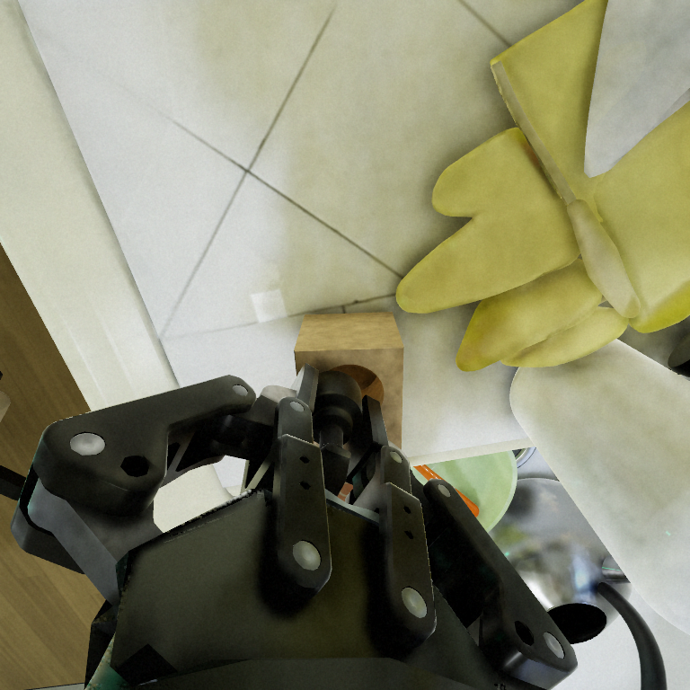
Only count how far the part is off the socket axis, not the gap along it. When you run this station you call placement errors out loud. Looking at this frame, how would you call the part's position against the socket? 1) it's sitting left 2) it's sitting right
1

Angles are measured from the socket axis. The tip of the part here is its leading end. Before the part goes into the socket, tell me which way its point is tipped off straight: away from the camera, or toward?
Away

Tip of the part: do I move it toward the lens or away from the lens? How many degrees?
Toward the lens, 3°

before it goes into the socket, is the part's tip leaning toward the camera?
no
